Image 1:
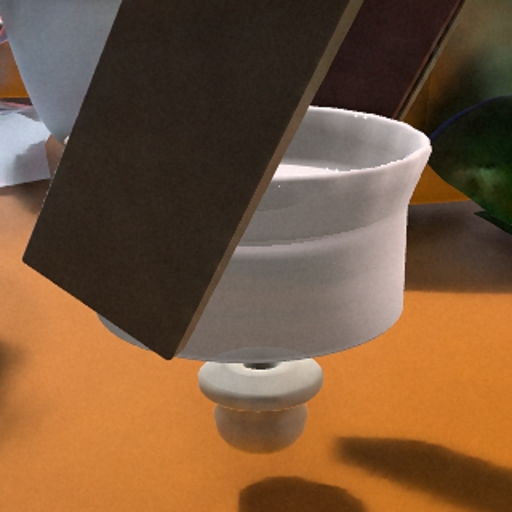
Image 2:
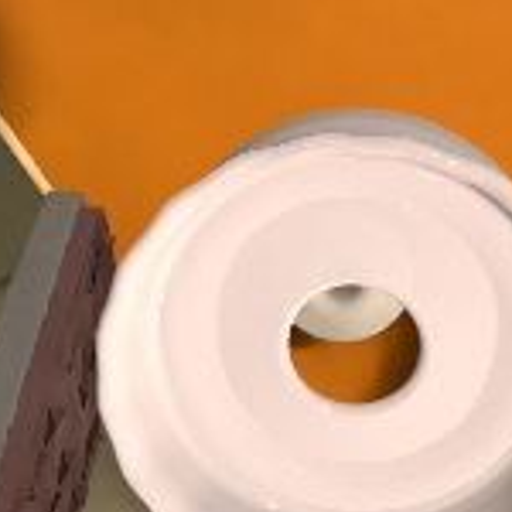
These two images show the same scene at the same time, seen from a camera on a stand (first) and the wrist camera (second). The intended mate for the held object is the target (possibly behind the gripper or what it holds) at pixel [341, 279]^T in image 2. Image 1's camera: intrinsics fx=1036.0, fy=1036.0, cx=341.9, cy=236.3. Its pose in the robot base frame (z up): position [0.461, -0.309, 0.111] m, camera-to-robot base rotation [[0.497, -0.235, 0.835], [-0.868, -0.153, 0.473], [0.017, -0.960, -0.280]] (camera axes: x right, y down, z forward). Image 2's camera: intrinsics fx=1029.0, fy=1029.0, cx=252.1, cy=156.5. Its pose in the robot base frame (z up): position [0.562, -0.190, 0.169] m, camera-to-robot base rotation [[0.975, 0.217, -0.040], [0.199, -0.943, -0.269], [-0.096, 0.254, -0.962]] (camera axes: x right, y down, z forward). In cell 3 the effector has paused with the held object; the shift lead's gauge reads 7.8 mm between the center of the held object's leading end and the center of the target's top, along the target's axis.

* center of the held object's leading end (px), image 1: (251, 301)
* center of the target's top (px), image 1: (259, 360)
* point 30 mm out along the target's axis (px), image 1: (258, 145)
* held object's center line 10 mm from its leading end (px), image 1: (251, 231)
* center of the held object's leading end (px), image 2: (355, 290)
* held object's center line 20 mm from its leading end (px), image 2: (352, 375)
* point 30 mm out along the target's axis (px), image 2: (336, 402)
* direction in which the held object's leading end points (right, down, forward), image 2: [0.11, -0.27, 0.96]
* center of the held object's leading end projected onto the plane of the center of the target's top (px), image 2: (355, 265)
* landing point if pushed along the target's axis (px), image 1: (251, 354)
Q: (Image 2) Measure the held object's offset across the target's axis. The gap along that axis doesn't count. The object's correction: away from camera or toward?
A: Away from the camera.
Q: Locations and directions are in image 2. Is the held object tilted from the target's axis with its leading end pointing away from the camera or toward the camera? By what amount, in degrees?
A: toward, 1°
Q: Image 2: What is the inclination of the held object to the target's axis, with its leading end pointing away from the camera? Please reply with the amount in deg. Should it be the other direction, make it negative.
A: -1
